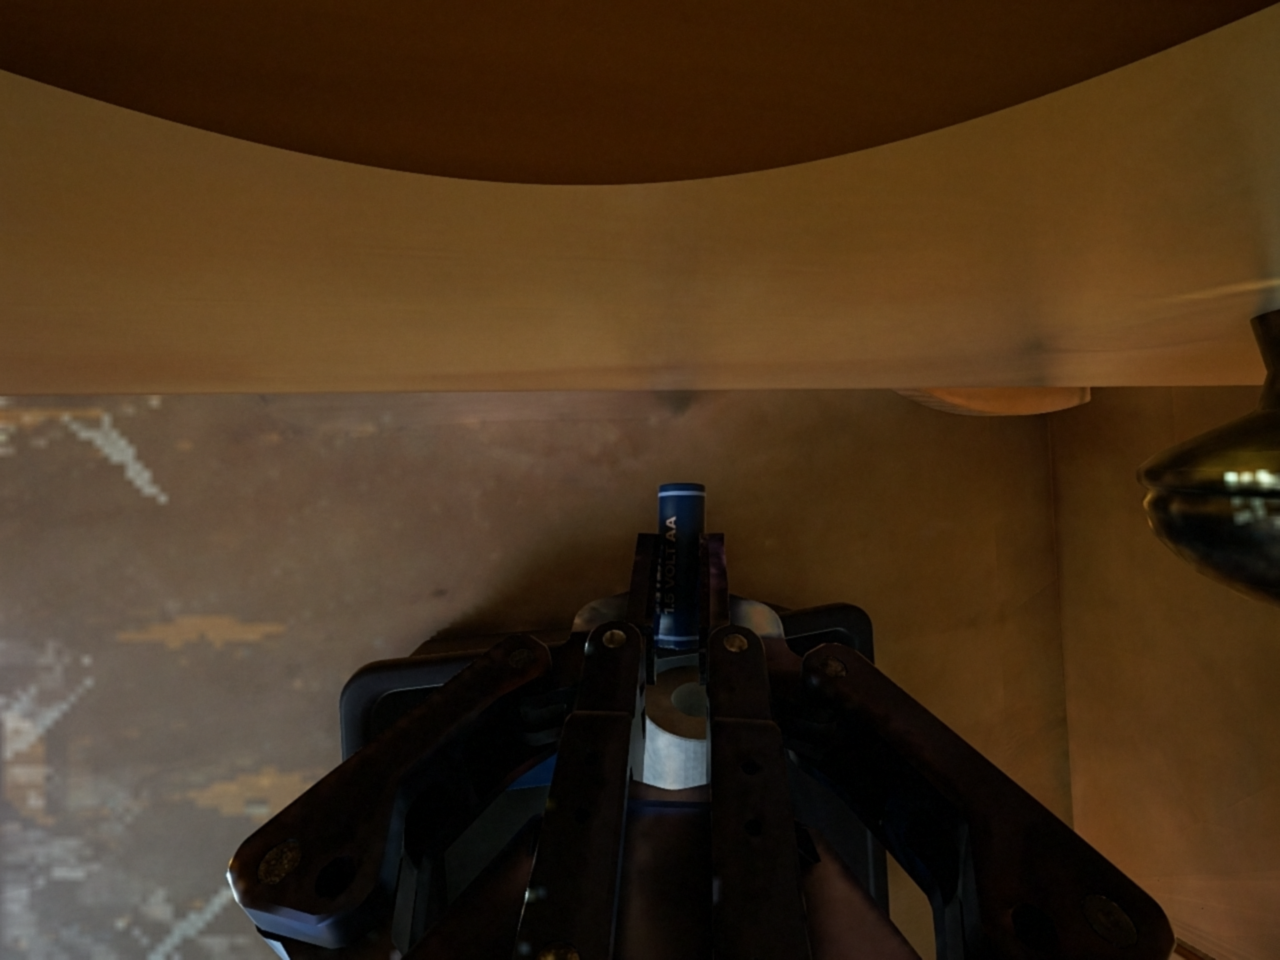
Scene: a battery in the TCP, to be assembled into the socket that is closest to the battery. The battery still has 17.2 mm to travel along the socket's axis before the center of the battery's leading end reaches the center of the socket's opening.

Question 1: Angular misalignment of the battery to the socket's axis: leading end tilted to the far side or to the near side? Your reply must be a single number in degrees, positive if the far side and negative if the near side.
-20
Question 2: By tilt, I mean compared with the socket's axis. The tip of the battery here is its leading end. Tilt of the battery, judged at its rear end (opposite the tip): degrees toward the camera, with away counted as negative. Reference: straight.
-20°
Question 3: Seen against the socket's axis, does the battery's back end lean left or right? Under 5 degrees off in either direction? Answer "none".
none
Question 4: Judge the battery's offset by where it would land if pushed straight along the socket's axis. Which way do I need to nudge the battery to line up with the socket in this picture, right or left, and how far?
Right, 6 mm
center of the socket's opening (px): (696, 698)
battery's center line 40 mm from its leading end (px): (680, 511)
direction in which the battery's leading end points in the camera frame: [-0.02, 1.00, -0.08]
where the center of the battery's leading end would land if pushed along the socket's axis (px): (678, 697)
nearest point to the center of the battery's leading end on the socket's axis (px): (698, 648)
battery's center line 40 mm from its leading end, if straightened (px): (680, 519)
